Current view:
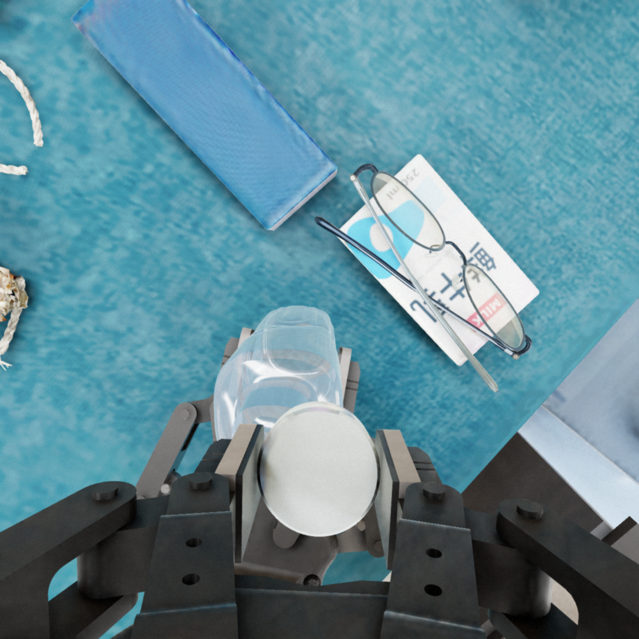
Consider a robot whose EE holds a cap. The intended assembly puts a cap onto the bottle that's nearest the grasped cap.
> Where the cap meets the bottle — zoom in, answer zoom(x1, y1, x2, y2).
zoom(160, 300, 480, 620)
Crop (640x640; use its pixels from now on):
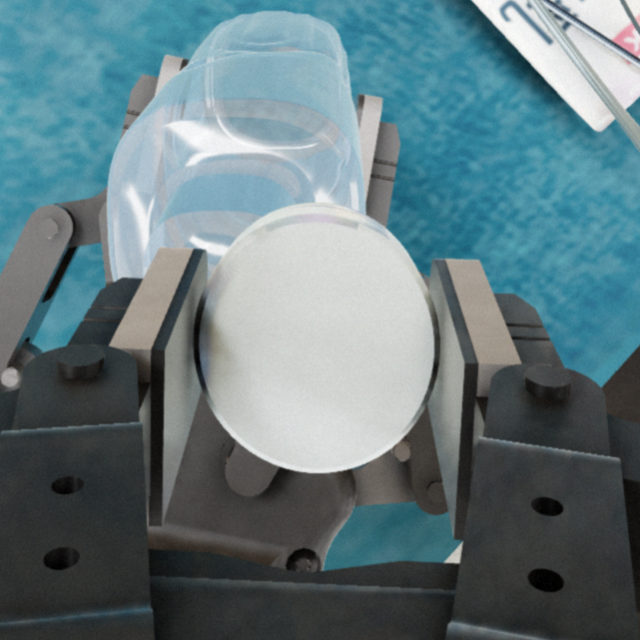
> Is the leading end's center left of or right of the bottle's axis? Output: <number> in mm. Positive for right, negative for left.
15.9
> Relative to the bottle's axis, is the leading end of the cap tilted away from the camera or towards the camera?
away
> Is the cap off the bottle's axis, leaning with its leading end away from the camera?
yes
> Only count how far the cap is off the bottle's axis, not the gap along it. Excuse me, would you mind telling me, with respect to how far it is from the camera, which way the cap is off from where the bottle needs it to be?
Too near the camera
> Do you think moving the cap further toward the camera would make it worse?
Yes
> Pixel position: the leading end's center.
[317, 316]
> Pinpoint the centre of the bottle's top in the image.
[219, 288]
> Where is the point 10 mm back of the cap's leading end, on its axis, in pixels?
[317, 331]
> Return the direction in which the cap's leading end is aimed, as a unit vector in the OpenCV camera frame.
[0.00, 0.06, 1.00]
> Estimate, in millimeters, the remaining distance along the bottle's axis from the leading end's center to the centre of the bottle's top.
11.1 mm
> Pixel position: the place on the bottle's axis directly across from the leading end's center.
[211, 317]
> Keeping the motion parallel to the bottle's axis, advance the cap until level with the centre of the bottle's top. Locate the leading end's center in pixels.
[318, 287]
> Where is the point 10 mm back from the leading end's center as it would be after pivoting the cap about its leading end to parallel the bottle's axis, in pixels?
[316, 346]
